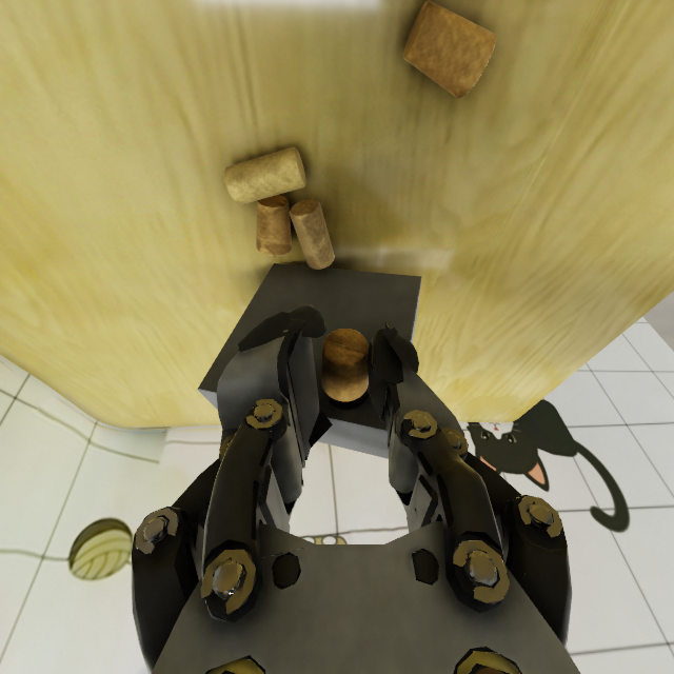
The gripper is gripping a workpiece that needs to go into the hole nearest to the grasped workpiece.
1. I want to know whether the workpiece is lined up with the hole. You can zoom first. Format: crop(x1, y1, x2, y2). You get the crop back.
crop(300, 300, 430, 430)
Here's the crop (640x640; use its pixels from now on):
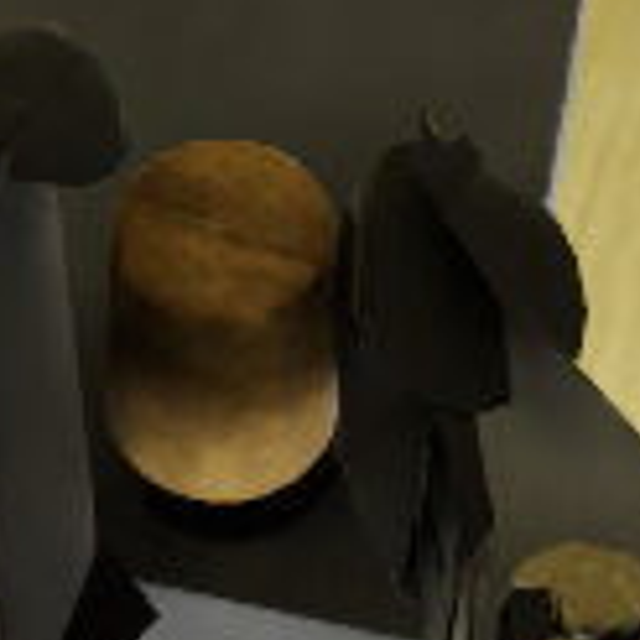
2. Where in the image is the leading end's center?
(221, 393)
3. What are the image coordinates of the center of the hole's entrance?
(231, 432)
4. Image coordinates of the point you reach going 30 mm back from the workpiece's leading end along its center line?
(223, 229)
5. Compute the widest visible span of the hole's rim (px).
235 px
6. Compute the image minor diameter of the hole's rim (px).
208 px
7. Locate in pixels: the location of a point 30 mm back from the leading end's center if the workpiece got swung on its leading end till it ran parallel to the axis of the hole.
(185, 205)
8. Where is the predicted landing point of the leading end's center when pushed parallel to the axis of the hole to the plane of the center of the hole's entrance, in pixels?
(229, 432)
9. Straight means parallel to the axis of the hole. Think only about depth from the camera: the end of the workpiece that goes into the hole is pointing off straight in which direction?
Away from the camera
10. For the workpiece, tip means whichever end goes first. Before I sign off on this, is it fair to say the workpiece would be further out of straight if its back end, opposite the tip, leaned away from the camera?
No
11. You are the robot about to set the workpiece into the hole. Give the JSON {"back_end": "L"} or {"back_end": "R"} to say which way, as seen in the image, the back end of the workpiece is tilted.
{"back_end": "R"}
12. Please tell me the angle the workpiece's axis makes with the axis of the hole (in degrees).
7 deg
